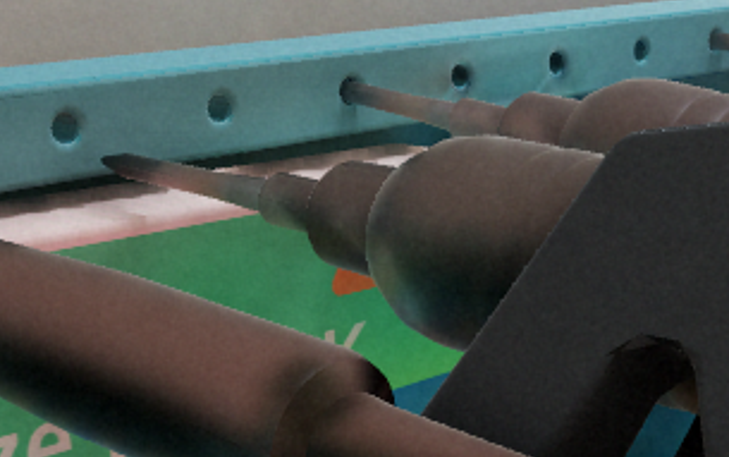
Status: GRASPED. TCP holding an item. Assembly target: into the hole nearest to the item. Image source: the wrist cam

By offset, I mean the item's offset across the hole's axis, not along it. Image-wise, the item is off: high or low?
Low

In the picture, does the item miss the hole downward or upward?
It misses downward in the picture.

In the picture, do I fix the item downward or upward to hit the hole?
Fix it upward in the picture.

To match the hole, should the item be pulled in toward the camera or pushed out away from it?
Pulled in

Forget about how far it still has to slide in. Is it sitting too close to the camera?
No

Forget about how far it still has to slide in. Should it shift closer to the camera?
Yes
